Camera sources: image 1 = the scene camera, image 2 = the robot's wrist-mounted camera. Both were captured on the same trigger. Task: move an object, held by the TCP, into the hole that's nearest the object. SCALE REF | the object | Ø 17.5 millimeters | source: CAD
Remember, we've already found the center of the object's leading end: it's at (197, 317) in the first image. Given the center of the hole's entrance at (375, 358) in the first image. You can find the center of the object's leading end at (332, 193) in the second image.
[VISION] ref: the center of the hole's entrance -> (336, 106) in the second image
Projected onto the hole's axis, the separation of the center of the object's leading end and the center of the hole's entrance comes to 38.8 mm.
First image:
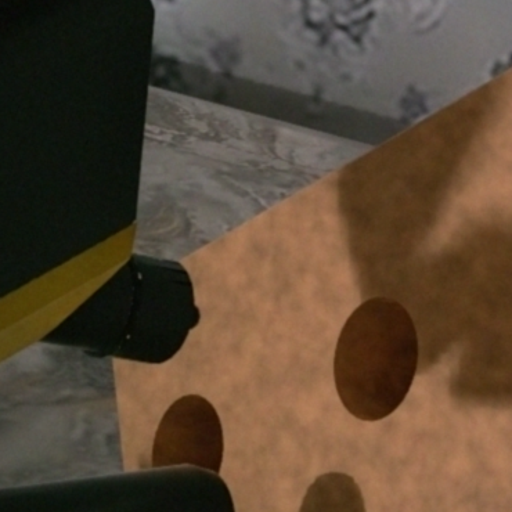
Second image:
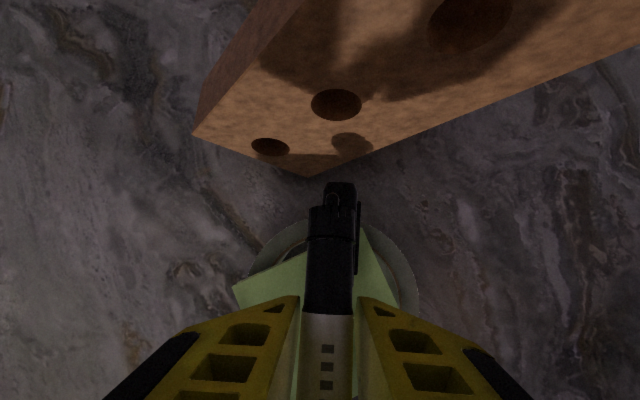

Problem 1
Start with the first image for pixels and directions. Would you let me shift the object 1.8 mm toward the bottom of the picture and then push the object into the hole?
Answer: Yes. It's already straight, so go ahead.
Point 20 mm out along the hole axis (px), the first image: (284, 343)
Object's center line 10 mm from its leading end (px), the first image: (146, 308)
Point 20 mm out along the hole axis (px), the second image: (334, 149)
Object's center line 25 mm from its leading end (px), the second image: (329, 262)
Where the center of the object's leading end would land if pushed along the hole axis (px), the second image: (336, 103)
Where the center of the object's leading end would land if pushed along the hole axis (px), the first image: (379, 348)
